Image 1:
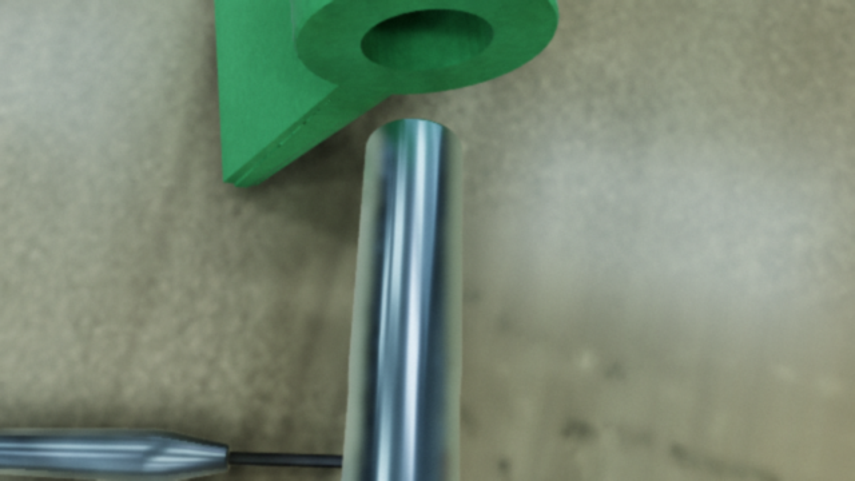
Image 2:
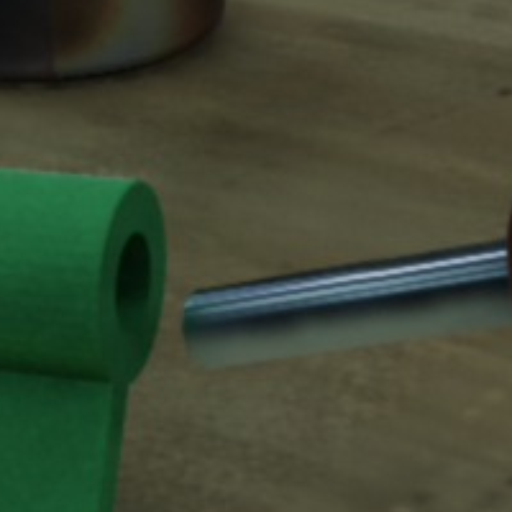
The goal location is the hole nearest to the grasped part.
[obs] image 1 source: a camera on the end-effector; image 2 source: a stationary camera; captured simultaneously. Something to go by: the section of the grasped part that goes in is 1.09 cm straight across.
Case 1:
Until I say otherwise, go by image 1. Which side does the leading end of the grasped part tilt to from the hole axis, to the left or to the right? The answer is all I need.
Right
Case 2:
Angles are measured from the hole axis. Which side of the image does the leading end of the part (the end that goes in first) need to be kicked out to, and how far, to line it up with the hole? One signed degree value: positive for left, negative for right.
6°
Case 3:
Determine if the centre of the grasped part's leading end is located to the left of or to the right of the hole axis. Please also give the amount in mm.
2.6 mm left
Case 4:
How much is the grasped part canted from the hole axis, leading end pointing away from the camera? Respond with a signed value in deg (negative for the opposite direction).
19
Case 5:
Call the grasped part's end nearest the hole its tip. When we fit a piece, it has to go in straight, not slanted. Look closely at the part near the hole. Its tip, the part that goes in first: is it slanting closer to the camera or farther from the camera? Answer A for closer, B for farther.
B
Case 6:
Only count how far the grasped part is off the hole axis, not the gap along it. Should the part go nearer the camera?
Yes
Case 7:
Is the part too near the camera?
No
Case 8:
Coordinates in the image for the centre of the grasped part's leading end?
(414, 147)
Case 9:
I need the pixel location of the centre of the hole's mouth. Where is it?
(427, 41)
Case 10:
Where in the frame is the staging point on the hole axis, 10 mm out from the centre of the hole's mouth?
(436, 127)
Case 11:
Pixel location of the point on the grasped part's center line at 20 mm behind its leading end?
(409, 306)
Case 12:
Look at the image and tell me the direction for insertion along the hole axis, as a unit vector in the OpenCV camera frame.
[-0.10, -0.97, 0.24]
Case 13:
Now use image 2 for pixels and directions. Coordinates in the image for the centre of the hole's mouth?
(133, 283)
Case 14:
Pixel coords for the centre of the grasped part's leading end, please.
(202, 329)
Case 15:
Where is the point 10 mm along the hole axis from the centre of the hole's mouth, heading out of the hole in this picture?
(202, 290)
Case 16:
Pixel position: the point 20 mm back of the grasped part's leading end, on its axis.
(331, 309)
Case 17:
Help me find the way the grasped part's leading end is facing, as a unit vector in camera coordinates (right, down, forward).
[-0.79, 0.17, 0.58]
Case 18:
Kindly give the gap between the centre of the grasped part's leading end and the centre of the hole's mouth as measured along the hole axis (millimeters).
10.4
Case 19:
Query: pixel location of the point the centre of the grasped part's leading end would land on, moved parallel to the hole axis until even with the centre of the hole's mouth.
(130, 321)
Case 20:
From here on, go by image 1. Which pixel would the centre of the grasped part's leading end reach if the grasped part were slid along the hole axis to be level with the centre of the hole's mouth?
(405, 61)
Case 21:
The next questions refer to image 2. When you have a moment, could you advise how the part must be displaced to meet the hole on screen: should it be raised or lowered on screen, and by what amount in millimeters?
Raised, 5.2 mm
